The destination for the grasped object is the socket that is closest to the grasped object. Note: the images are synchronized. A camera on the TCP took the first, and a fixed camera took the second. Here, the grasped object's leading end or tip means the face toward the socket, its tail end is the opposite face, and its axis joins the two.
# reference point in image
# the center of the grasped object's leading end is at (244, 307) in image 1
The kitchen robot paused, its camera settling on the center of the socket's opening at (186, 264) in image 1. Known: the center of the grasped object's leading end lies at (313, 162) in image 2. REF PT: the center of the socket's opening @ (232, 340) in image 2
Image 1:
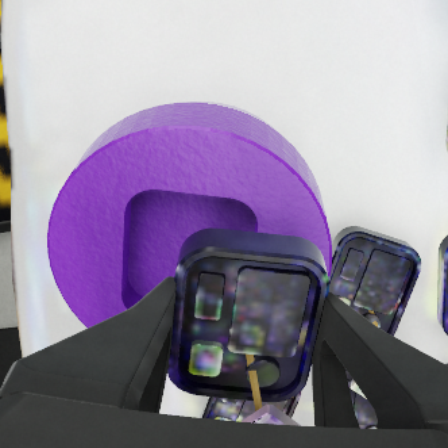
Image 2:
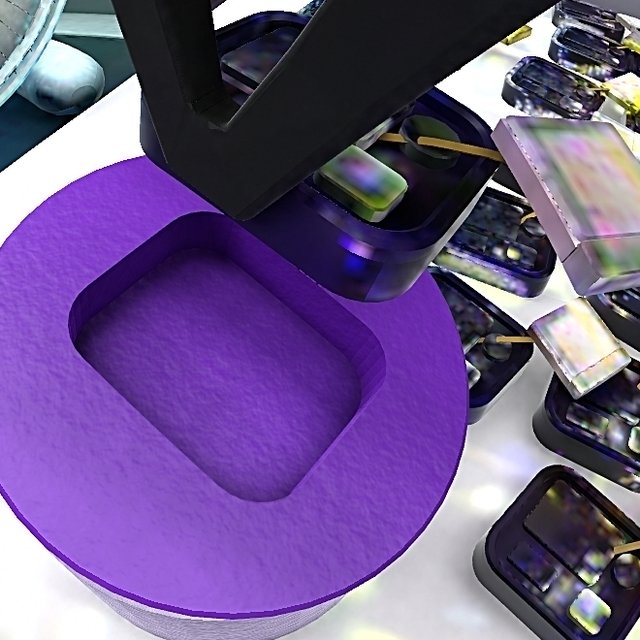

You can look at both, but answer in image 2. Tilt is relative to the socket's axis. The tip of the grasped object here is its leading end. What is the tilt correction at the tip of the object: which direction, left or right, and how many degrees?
Left, 3°
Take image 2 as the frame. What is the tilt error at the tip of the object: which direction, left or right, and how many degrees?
Right, 3°
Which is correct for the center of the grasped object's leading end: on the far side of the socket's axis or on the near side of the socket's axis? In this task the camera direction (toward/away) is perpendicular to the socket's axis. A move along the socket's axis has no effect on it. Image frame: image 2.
Far side
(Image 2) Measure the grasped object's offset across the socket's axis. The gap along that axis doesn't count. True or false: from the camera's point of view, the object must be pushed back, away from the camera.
False
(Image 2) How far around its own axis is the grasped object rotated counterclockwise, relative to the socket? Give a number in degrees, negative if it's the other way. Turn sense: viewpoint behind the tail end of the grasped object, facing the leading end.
0
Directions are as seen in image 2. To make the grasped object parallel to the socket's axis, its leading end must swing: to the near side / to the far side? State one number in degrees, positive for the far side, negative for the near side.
+2
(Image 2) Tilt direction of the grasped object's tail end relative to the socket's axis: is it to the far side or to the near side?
Far side
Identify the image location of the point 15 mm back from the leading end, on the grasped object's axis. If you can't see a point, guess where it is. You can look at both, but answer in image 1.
(244, 338)
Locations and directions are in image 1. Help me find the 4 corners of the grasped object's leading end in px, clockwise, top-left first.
(181, 222), (329, 237), (298, 378), (168, 366)
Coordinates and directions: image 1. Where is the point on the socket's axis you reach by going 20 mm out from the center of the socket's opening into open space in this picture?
(180, 299)
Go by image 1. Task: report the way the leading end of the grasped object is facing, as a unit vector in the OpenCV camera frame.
[0.08, -0.34, 0.94]
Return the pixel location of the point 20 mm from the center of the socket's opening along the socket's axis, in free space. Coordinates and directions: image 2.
(255, 279)
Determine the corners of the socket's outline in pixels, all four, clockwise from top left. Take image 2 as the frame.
(44, 319), (206, 195), (405, 358), (266, 527)
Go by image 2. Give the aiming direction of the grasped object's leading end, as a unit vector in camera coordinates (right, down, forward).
[-0.14, 0.53, 0.84]
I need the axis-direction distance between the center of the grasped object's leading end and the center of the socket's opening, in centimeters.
2.8 cm
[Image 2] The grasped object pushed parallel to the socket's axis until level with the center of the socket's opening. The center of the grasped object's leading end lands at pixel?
(272, 261)
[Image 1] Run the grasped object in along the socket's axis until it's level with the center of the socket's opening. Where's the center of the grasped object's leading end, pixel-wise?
(246, 255)
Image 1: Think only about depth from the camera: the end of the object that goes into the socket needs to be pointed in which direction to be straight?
Toward the camera
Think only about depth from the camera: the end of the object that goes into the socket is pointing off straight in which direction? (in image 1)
Away from the camera
